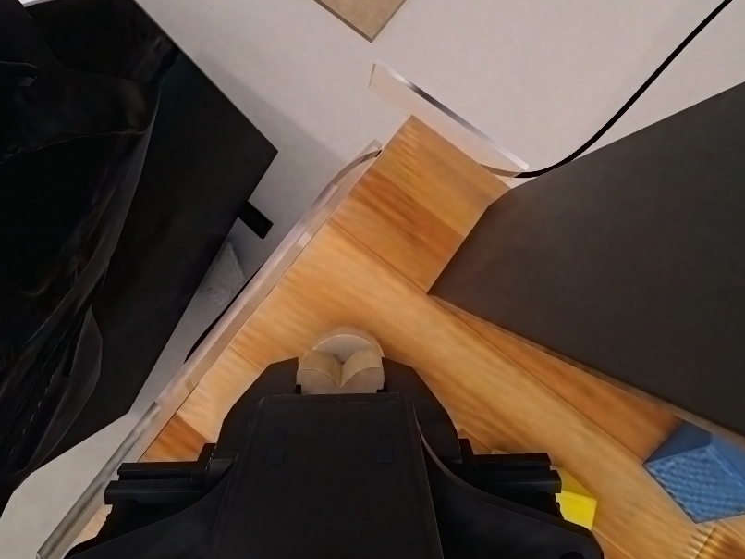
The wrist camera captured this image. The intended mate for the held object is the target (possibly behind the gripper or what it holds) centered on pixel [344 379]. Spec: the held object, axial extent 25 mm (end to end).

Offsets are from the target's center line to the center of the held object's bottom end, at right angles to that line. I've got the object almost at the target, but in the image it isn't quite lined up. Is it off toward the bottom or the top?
bottom
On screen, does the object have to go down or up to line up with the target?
Up
